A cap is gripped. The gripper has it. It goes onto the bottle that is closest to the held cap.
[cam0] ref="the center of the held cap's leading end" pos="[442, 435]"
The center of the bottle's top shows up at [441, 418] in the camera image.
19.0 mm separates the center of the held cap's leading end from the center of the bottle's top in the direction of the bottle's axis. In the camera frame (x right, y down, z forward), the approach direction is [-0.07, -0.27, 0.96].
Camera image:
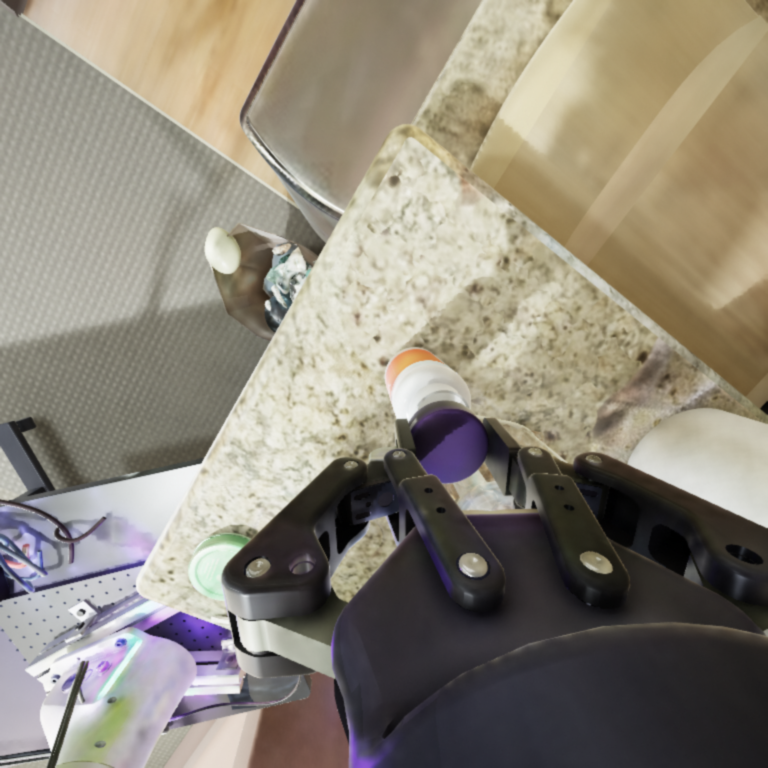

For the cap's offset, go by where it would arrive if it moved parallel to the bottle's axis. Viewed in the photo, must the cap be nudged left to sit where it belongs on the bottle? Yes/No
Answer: No
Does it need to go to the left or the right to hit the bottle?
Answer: right
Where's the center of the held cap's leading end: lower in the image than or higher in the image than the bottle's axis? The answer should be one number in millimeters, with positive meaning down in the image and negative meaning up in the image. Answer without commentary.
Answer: +2
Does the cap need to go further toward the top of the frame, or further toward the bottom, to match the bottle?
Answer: Further toward the top
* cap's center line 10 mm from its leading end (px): [446, 444]
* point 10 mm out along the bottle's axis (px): [446, 424]
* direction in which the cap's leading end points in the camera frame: [-0.06, -0.28, 0.96]
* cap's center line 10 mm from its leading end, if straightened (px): [447, 444]
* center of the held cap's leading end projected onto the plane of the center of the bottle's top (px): [434, 422]
